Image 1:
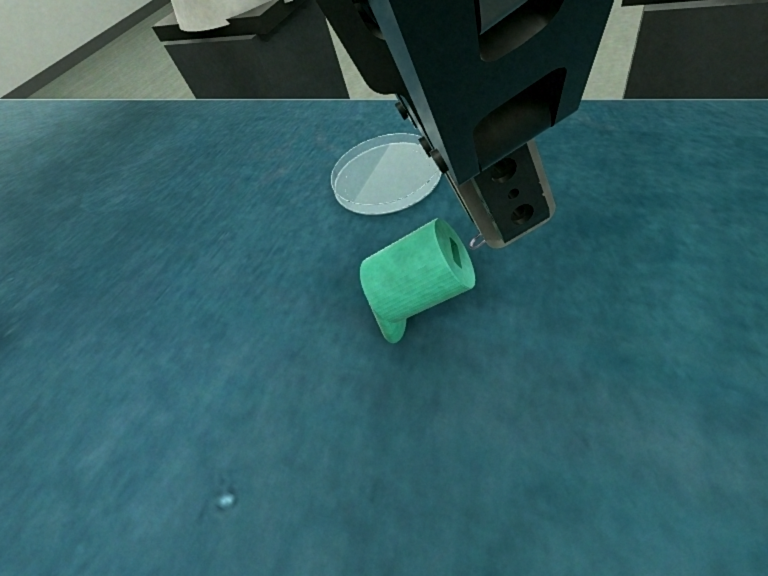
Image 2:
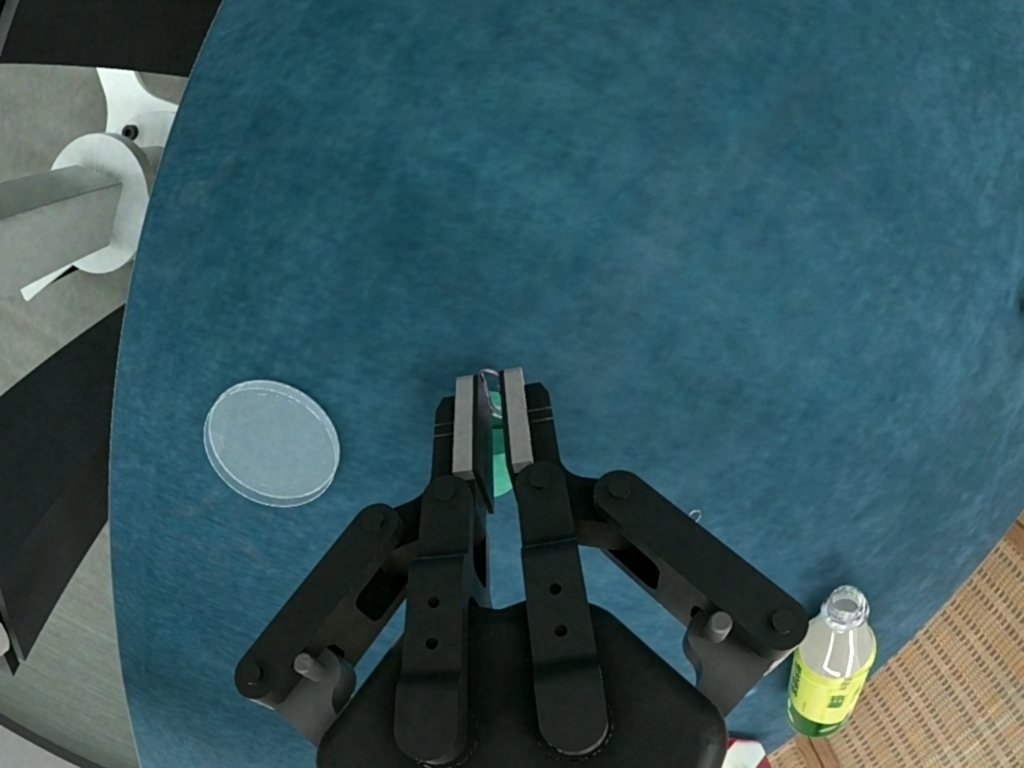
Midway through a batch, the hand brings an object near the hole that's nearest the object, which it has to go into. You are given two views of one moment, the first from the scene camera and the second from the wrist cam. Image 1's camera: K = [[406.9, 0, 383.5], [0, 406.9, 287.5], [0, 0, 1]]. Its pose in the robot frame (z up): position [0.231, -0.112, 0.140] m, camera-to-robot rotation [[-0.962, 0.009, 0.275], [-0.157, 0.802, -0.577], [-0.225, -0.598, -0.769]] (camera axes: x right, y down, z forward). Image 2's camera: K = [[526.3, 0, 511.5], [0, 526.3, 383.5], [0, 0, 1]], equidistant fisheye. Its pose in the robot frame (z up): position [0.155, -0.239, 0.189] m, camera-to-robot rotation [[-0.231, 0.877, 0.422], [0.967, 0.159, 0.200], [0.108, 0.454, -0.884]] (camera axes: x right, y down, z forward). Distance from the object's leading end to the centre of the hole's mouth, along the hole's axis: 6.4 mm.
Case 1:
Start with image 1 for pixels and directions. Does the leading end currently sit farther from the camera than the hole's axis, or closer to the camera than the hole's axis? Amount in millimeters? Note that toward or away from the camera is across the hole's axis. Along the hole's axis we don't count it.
closer, 4.6 mm

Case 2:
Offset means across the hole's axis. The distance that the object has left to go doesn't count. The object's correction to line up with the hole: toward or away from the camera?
Away

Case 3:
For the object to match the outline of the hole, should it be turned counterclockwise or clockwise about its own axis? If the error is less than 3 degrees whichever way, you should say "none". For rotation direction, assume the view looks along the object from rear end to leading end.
counterclockwise

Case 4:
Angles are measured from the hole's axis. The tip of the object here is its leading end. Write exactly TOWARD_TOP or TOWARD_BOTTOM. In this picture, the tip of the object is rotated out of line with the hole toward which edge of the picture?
TOWARD_BOTTOM

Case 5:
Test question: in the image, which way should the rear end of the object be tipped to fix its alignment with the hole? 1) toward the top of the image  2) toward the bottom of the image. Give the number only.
2

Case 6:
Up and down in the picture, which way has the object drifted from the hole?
Down

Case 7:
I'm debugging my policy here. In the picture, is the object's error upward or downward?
Downward

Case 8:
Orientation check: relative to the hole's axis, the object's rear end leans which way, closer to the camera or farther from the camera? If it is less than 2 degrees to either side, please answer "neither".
farther

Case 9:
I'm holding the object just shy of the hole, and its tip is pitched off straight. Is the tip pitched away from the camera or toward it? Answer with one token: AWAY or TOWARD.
TOWARD

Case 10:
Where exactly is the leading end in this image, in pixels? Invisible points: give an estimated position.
(469, 247)

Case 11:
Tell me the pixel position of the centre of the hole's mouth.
(455, 252)

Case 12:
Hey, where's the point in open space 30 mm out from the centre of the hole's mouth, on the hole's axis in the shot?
(538, 210)

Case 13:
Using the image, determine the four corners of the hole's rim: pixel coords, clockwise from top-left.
(449, 235), (457, 244), (462, 270), (453, 261)

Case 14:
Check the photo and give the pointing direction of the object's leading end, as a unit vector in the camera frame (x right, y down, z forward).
[-0.72, 0.60, 0.35]

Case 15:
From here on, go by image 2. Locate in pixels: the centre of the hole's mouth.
(490, 422)

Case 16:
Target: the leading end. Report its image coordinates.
(502, 418)

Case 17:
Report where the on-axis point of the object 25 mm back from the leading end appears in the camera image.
(488, 376)

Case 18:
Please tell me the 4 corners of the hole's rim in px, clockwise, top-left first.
(472, 415), (507, 414), (508, 428), (472, 429)

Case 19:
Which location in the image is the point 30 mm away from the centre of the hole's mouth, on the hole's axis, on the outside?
(494, 367)

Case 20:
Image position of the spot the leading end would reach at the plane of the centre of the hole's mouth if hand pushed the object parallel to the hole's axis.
(501, 428)

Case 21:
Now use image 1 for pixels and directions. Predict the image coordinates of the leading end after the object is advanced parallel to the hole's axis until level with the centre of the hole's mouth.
(453, 256)

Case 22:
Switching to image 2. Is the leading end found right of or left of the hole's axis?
right

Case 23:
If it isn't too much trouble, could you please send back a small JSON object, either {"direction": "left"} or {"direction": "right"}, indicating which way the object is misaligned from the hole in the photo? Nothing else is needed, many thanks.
{"direction": "right"}
